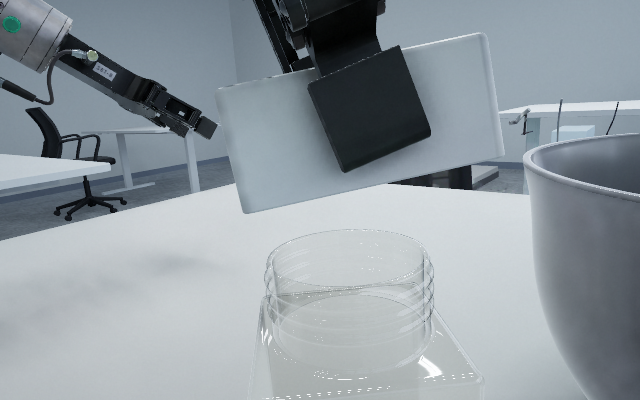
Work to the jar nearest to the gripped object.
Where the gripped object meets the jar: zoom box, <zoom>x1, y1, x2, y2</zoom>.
<zoom>230, 50, 580, 400</zoom>
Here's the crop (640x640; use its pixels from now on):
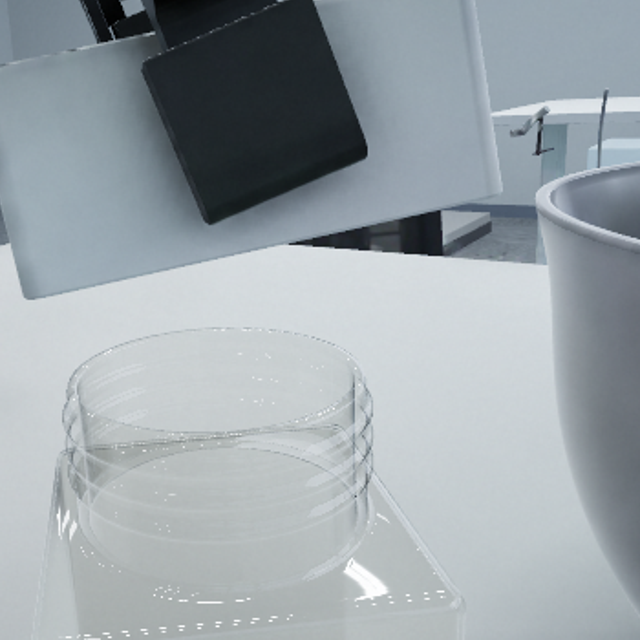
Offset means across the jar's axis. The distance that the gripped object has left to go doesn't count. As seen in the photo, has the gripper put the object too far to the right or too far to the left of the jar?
It has put it too far to the right.
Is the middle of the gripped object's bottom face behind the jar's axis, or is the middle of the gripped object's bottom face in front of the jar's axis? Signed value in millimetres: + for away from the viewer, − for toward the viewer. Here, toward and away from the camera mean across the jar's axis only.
+2
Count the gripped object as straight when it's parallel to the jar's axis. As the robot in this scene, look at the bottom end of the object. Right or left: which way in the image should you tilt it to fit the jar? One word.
left
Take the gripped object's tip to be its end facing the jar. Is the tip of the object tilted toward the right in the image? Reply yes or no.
yes
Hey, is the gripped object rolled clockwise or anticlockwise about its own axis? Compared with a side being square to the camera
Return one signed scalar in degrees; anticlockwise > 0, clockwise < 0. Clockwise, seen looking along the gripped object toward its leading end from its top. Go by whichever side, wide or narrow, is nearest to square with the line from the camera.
+7
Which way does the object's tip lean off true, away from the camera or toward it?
Toward
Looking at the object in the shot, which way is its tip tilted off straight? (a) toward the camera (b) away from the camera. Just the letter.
a
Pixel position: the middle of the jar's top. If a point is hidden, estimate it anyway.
(213, 371)
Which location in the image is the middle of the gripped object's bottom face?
(231, 228)
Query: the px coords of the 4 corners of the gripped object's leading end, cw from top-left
(59, 249), (356, 183), (511, 194), (21, 303)
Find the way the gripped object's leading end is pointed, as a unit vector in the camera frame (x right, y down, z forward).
[0.21, 0.97, 0.15]
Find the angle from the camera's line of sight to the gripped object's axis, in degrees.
84°
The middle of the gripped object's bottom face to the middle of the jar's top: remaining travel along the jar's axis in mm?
22 mm
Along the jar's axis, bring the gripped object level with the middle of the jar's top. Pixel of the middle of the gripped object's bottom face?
(238, 365)
